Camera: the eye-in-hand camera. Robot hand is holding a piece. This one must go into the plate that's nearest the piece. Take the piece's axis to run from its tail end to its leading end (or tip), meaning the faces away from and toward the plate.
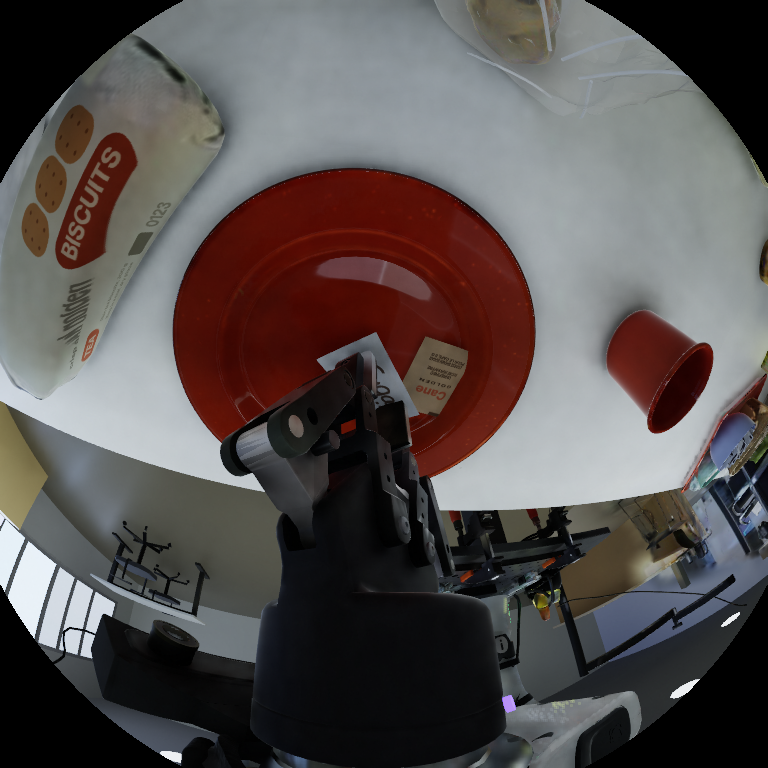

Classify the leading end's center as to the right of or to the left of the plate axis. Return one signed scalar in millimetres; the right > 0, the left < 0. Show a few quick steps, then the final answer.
Leading end at (372, 384), plate at (352, 373)
Gap along the axis ≈ 13.5 mm
Pushed straight in, it lands at (371, 372)
Its miss has a component of 18.9 px to the right
Scale that way ≈ 1.53 px/mm
Offset = 18.9 / 1.53 = 12.4 mm
Answer: 12.4

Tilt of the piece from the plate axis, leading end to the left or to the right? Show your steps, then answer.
Leading end at (372, 384)
10 mm back along its center line: (369, 395)
If it were straight, that would be at (373, 394)
The difference has a component of 3.9 px to the left
At about 1.69 px/mm, that's 3.9 / 1.69 = 2.3 mm
Its tail end leans asin(2.3 / 10) = 13° that way, so its leading end points to the right
Answer: right

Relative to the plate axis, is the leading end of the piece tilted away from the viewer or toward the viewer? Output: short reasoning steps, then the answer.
If it were straight, the piece would be seen about 36° from end-on
It's seen about 42° from end-on
Its tail end leans 42 - 36 = 6° away from the viewer, so its leading end points toward the viewer
Answer: toward
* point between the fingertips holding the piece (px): (376, 384)
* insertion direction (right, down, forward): [-0.07, -0.58, 0.81]
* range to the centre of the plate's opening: 19.5 cm
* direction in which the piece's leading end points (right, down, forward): [0.16, -0.64, 0.75]
